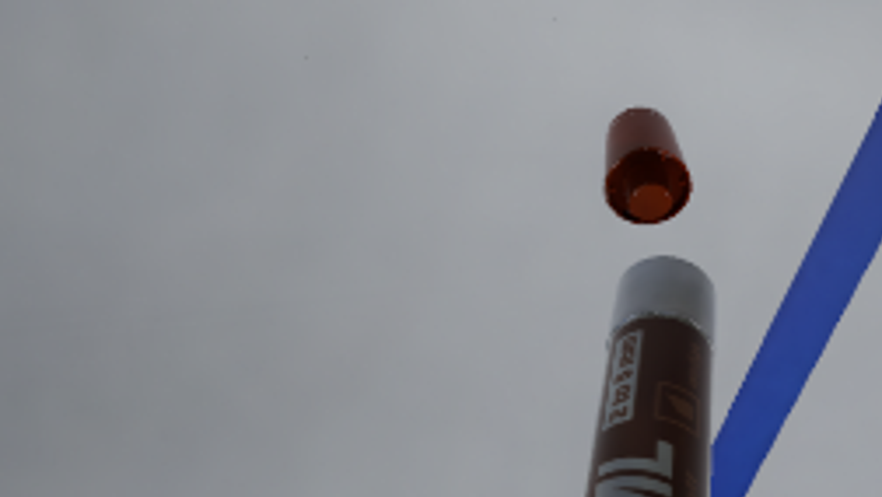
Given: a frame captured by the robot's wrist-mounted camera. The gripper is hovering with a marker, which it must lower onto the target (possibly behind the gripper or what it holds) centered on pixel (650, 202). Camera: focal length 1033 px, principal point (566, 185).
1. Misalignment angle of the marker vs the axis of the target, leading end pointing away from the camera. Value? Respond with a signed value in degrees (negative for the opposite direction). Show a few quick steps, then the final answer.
Leading end at (665, 297)
30 mm back along its center line: (654, 412)
If it were straight, that would be at (685, 418)
The difference has a component of 8.9 px nearer to the camera
At about 4.88 px/mm, that's 8.9 / 4.88 = 1.8 mm
Its back end leans asin(1.8 / 30) = 3° that way, so its leading end points further from the camera
So: +3
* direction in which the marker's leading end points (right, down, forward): [0.14, -0.49, 0.86]
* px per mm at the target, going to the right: 5.0
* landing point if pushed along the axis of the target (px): (650, 202)
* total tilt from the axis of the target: 9°
